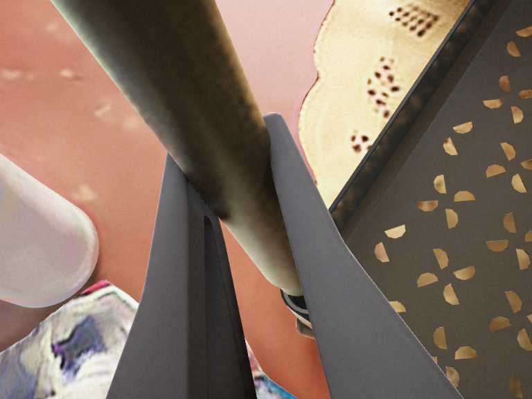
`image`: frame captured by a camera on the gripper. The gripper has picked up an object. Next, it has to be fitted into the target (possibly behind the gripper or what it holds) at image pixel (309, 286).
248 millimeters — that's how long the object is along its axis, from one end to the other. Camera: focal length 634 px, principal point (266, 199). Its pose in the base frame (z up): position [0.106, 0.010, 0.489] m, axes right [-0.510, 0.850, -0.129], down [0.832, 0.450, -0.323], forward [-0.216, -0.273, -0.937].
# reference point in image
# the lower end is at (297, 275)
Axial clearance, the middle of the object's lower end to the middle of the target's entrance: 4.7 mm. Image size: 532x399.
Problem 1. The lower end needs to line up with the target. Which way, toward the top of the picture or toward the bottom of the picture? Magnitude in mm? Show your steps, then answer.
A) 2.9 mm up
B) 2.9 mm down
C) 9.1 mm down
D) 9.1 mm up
Lower end at (297, 275), target at (309, 286)
Gap along the axis ≈ 4.7 mm
Pushed straight in, it lands at (299, 278)
Its miss has a component of 8.9 px toward the top of the picture
Scale that way ≈ 3.11 px/mm
Offset = 8.9 / 3.11 = 2.9 mm
Answer: B
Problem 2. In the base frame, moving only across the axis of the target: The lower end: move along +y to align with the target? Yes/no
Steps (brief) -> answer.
Move right ≈ 3.3 mm, along [-0.51, 0.86, 0.00]
Move toward the bottom of the picture ≈ 2.9 mm, along [0.86, 0.51, 0.00]
y: 3.3 × 0.86 + 2.9 × 0.51 = 4.3 mm
Answer: yes
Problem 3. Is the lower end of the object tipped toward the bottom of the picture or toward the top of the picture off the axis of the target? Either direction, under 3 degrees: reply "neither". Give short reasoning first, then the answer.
Lower end at (297, 275)
50 mm back along its center line: (268, 223)
If it were straight, that would be at (280, 230)
The difference has a component of 7.5 px toward the top of the picture
At about 4.02 px/mm, that's 7.5 / 4.02 = 1.9 mm
Its top leans asin(1.9 / 50) = 2° that way, so its lower end points toward the bottom of the picture
Answer: neither
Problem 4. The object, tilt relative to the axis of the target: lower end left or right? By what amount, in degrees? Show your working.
Lower end at (297, 275)
50 mm back along its center line: (268, 223)
If it were straight, that would be at (280, 230)
The difference has a component of 12.3 px left
At about 4.16 px/mm, that's 12.3 / 4.16 = 3.0 mm
Its top leans asin(3.0 / 50) = 3° that way, so its lower end points right
Answer: 3 degrees right
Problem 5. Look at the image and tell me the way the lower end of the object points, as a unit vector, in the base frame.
[0.00, 0.07, -1.00]
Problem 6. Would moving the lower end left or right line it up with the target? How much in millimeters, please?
3.3 mm right
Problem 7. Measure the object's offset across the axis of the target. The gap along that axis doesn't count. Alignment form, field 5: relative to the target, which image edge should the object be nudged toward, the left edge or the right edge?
Right edge
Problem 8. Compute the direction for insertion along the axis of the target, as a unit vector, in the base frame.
[0.00, 0.00, -1.00]
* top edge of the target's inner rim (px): (309, 265)
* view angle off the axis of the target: 12 degrees
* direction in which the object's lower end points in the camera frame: [0.19, 0.36, 0.92]
